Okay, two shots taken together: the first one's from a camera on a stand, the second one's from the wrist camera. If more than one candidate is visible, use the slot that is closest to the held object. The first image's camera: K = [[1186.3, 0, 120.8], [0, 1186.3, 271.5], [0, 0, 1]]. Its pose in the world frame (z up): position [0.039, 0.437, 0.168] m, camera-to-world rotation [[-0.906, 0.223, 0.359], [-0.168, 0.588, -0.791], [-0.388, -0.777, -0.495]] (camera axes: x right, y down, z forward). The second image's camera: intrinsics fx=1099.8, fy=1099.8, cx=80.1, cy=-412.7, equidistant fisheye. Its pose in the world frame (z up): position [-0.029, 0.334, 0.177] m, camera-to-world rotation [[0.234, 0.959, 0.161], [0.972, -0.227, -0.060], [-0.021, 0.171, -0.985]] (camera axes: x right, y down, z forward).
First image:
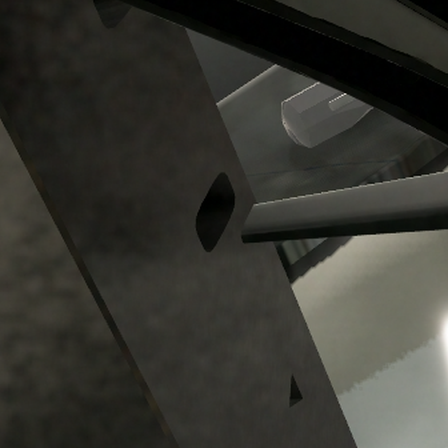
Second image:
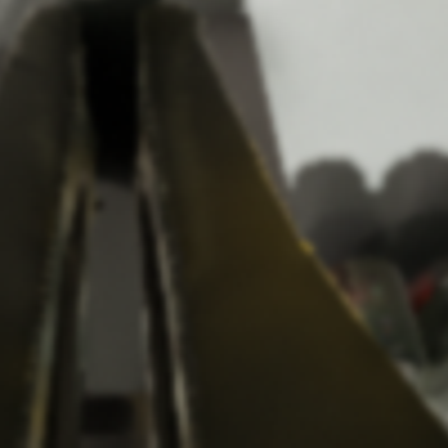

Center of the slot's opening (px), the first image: (215, 211)
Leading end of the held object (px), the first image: (249, 223)
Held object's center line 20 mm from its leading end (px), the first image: (402, 204)
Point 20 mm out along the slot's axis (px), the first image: (359, 192)
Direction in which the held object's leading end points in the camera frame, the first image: [-0.86, 0.09, 0.51]
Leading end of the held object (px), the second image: (117, 386)
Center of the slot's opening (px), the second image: (81, 416)
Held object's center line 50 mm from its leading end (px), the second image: (108, 50)
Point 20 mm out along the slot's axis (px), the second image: (78, 312)
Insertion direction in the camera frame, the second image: [0.01, 0.99, 0.17]
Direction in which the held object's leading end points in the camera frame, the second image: [0.03, 0.99, 0.16]
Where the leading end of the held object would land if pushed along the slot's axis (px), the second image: (116, 417)
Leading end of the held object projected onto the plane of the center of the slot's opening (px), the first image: (205, 229)

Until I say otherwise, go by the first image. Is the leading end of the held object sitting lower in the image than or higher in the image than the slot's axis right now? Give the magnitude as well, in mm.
Lower, 2.1 mm

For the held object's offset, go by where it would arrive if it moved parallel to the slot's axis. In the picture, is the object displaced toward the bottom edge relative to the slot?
Yes

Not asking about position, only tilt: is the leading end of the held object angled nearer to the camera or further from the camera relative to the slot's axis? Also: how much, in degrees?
Nearer, 1°

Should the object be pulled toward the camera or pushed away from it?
pushed
